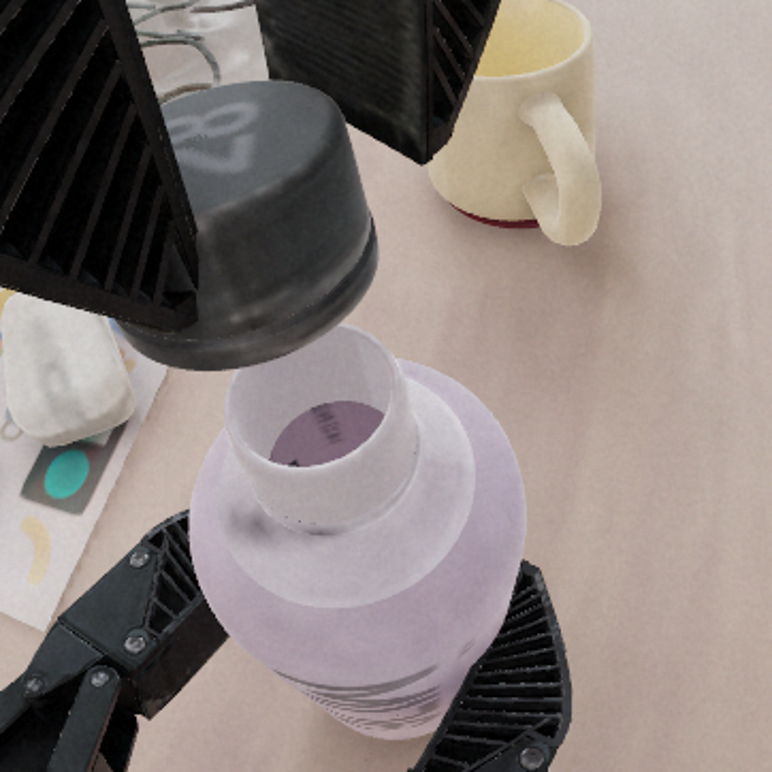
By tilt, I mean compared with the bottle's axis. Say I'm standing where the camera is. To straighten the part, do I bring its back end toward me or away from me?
Toward
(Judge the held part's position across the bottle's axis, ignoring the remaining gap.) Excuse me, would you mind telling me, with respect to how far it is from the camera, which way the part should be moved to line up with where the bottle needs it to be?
Nearer the camera
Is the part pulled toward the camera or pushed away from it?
pushed
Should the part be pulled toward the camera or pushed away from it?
pulled
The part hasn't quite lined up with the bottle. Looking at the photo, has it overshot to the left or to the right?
It has overshot to the left.
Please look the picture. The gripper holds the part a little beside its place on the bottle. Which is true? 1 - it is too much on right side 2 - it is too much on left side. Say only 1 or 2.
2
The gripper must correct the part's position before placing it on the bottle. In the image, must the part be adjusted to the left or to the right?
To the right
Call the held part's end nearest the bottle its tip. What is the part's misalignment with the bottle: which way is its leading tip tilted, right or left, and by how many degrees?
Left, 3 degrees
